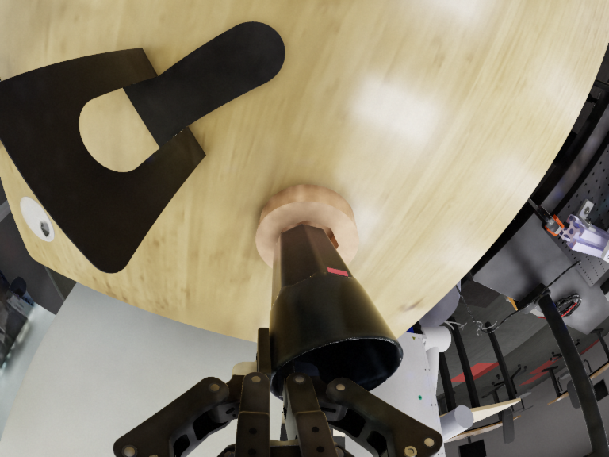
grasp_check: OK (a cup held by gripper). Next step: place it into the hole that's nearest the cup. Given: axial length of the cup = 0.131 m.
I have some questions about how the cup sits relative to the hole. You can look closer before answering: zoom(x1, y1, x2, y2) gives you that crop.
zoom(170, 200, 410, 440)
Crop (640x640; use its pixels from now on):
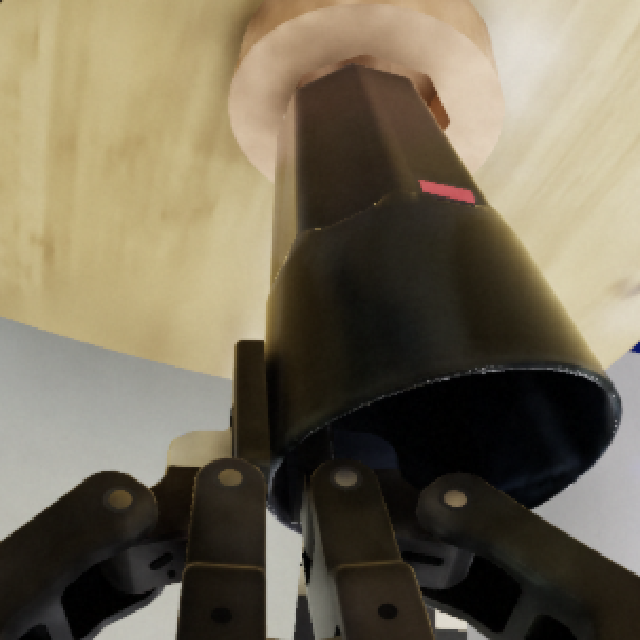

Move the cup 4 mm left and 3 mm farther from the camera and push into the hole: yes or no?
No. That move goes the wrong way. Tilt the cup's tail end 10.4° left and 8.9° farther from the camera, pivoting on its leading end. Shift the cup 4 mm right and 3 mm farther from the camera. Then guide it straight in.

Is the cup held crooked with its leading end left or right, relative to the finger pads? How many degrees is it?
2.9° left

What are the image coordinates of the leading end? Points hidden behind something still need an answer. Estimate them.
(353, 129)

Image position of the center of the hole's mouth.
(366, 121)

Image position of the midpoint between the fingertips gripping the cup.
(274, 374)

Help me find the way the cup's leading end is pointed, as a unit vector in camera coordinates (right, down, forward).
[-0.16, -0.49, 0.86]

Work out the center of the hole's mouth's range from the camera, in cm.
25.1 cm

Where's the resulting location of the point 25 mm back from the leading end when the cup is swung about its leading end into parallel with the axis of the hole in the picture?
(351, 182)

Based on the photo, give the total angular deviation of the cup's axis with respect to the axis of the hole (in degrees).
13.7
